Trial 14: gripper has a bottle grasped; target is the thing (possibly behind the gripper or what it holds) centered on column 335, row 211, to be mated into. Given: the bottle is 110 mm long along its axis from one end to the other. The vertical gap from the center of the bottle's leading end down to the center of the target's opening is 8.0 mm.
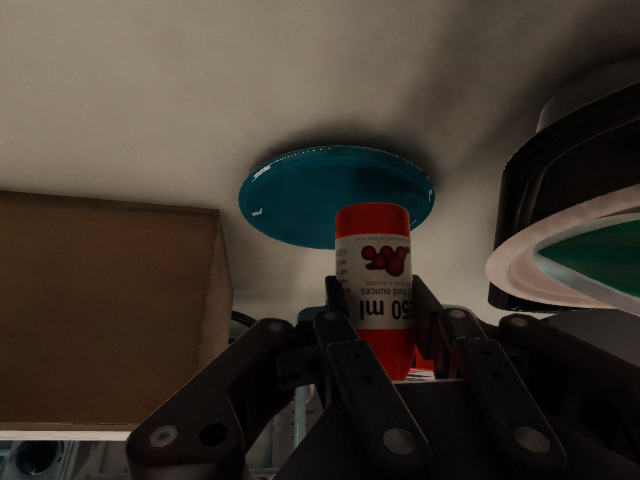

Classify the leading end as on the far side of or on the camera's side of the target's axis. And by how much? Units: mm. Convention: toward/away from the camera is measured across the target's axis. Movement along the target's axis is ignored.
camera's side, 14 mm

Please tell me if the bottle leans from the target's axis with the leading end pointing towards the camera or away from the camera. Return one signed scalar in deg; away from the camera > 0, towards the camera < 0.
-15

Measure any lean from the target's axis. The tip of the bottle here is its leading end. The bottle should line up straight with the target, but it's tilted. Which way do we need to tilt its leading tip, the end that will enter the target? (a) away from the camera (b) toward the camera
a
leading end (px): [371, 209]
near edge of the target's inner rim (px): [329, 157]
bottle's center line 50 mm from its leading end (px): [374, 319]
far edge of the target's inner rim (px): [339, 247]
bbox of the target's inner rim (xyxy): [248, 157, 423, 247]
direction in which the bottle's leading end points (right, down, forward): [0.00, -0.98, 0.18]
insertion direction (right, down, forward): [0.01, -0.90, 0.43]
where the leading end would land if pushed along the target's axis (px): [370, 195]
